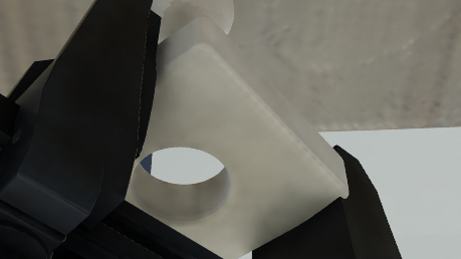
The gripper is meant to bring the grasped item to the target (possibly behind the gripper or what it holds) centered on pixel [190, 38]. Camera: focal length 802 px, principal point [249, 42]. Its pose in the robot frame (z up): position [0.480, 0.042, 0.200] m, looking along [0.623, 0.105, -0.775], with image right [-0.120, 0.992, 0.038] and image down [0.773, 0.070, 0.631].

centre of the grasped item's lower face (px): [184, 149]
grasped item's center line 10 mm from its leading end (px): [181, 187]
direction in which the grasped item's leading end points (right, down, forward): [-0.03, -0.56, 0.83]
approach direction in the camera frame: [-0.04, -0.63, 0.77]
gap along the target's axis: 33 mm
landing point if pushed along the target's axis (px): [187, 37]
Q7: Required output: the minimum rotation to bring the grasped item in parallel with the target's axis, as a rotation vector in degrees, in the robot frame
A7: [-1, 5, 0]
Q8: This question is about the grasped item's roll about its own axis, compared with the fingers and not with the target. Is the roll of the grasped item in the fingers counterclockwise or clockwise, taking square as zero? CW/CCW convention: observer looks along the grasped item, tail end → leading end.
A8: clockwise
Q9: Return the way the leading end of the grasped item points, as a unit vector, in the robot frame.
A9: [0.08, 0.02, -1.00]
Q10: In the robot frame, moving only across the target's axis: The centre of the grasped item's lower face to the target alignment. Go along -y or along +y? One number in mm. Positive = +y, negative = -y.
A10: 1
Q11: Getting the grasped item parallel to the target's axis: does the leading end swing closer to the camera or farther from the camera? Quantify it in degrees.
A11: closer, 5°
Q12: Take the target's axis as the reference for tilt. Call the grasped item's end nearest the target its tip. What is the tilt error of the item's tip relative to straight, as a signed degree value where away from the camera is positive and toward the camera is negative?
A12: +5°
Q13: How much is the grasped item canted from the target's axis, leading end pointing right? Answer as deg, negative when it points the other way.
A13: 1
